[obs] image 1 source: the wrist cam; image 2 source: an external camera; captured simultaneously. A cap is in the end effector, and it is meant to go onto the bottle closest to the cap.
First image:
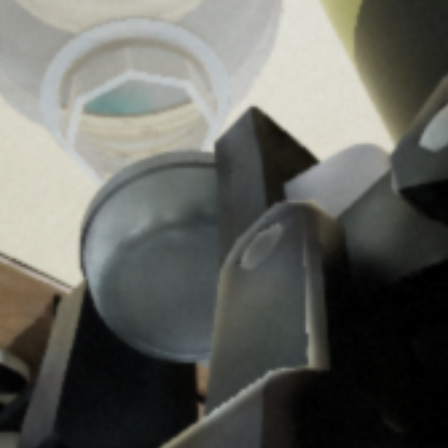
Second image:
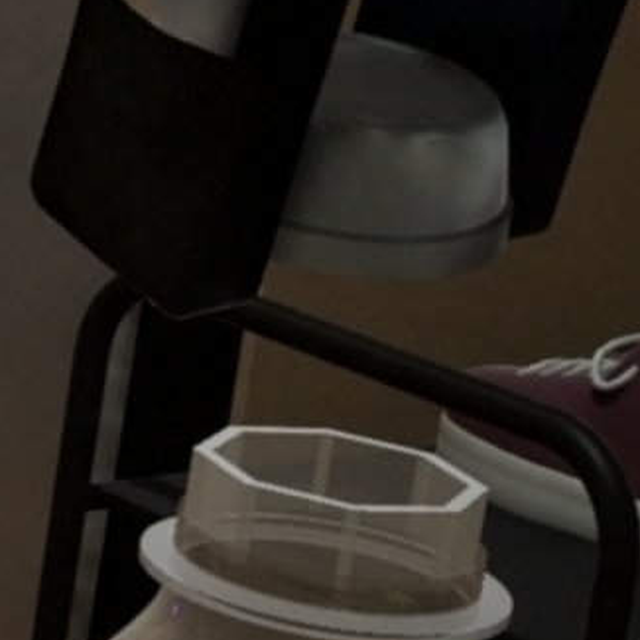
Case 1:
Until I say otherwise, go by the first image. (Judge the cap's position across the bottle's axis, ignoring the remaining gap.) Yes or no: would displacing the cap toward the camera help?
Yes

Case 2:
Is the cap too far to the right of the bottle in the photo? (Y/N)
Y

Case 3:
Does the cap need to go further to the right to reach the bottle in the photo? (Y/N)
N

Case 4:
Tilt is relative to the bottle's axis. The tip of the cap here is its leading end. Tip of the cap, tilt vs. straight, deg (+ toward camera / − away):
-10.2°

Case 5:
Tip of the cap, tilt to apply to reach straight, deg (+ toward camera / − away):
10.2°

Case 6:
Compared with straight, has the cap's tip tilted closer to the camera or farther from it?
Farther from the camera.
